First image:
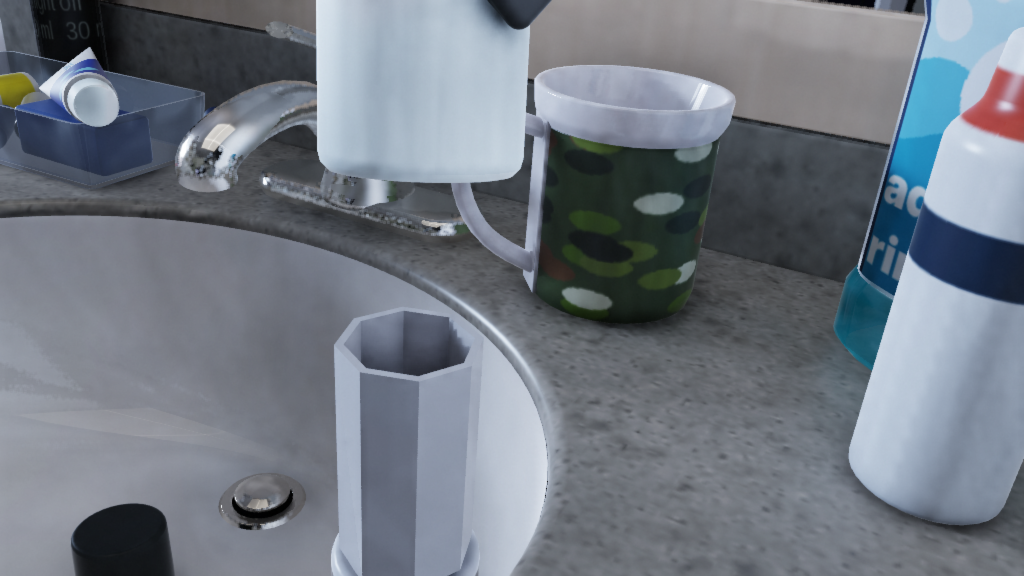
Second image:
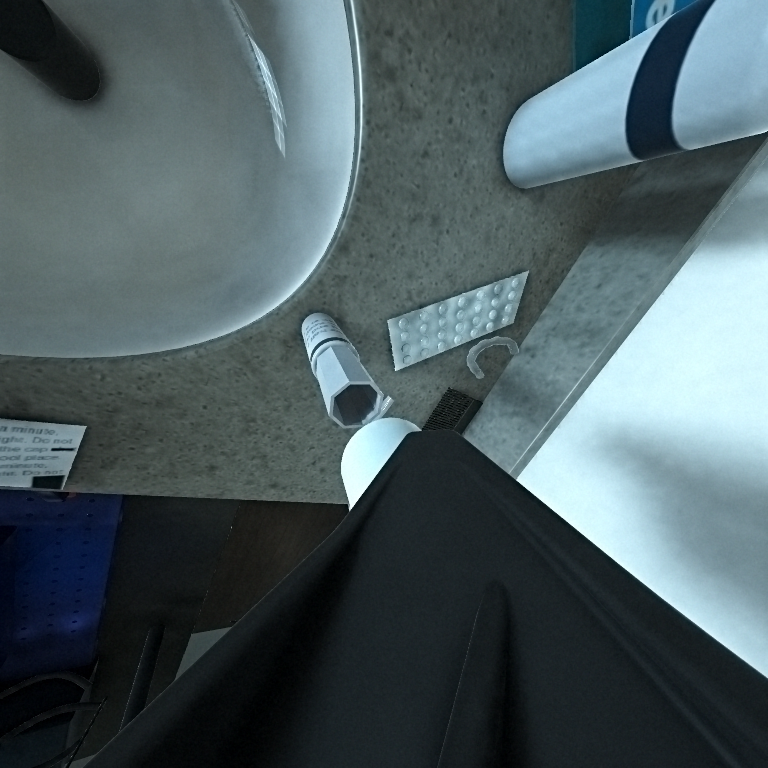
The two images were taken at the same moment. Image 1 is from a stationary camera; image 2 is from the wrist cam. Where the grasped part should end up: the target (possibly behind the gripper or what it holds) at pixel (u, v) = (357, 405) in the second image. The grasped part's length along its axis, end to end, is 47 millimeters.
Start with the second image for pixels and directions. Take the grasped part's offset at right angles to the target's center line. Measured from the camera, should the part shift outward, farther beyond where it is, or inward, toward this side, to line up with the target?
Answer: Inward

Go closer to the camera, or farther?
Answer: Closer.

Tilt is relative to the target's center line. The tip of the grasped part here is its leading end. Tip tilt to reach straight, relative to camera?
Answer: 12° toward the camera.

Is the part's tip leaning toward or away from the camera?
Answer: It's leaning away from the camera.
